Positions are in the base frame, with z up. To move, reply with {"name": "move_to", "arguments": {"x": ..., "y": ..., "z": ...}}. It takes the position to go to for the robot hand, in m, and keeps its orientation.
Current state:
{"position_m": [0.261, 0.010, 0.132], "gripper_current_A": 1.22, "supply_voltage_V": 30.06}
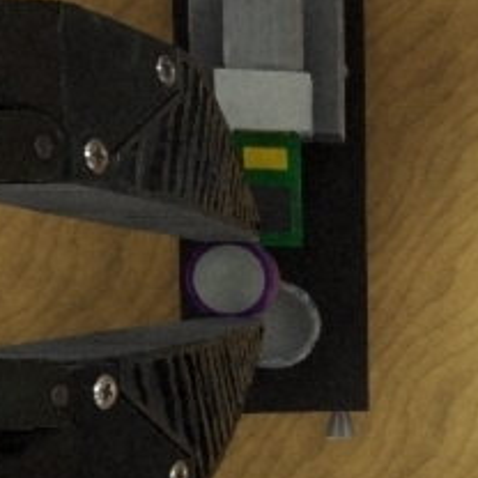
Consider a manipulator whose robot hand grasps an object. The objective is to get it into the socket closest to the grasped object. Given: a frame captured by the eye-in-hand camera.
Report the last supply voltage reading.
30.06 V
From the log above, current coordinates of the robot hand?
[0.261, 0.010, 0.132]
